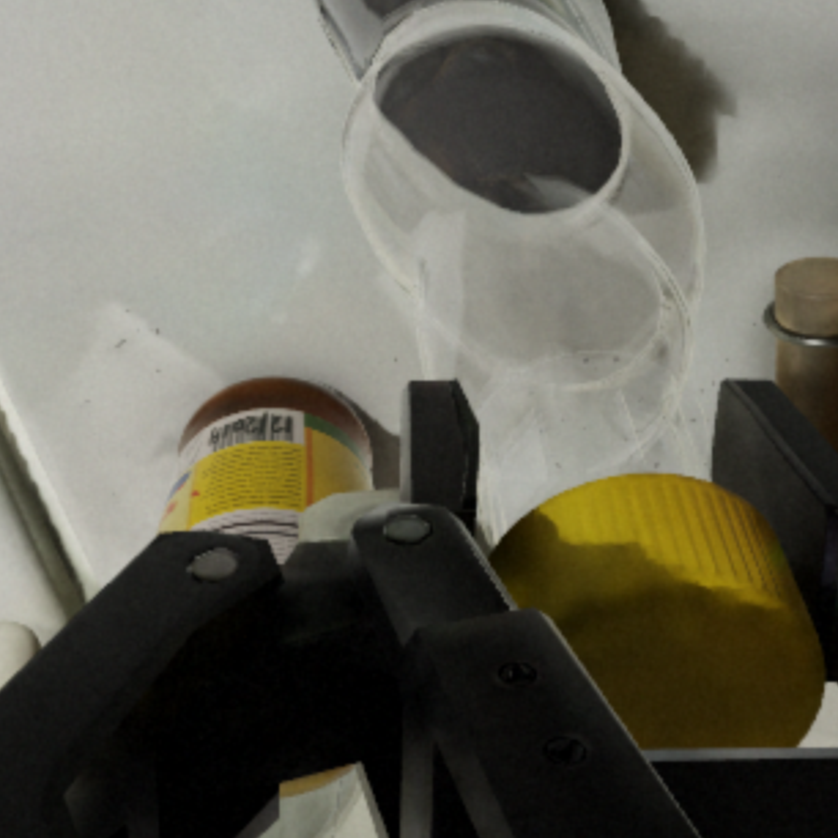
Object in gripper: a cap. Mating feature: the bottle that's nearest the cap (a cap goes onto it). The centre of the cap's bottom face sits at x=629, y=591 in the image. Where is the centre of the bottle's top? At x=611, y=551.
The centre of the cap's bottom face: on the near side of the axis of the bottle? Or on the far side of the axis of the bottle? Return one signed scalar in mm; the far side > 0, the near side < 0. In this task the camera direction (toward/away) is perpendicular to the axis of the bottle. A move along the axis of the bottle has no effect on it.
-4.5
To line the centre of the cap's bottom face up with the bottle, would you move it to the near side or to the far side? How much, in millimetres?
far side, 4.5 mm
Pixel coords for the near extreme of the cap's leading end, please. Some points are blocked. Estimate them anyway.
x=598, y=477
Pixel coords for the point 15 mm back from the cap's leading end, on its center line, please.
x=659, y=698
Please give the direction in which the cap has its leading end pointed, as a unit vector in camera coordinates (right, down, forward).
[-0.05, -0.49, 0.87]
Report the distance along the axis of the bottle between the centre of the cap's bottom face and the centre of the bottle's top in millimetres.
11.2 mm
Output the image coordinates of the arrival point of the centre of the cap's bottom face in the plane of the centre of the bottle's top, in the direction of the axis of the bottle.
x=610, y=523
